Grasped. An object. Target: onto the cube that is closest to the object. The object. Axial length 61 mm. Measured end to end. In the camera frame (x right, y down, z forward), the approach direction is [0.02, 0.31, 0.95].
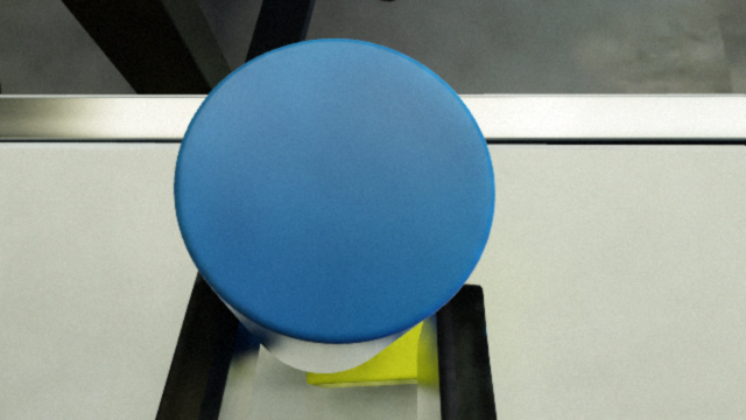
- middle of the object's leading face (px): (325, 289)
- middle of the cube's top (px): (376, 305)
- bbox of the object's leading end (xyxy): [243, 213, 405, 373]
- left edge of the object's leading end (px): (243, 288)
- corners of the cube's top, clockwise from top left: (302, 238), (443, 231), (456, 377), (304, 385)
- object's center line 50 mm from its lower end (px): (340, 214)
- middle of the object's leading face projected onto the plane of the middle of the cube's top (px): (328, 294)

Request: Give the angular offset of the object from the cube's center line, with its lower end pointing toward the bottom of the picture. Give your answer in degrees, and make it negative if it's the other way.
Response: -1.1

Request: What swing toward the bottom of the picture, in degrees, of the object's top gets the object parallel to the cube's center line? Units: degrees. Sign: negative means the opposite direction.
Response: -1.1

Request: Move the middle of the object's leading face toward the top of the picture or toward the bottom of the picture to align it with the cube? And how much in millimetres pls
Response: down, 2.2 mm

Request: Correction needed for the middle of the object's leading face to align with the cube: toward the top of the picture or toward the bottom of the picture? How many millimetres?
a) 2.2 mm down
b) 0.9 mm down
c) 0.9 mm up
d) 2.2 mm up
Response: a

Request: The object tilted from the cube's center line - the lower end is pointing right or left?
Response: left

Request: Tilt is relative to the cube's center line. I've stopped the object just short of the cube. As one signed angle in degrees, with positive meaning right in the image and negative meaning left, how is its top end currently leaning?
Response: 7.1°
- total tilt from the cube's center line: 7.1°
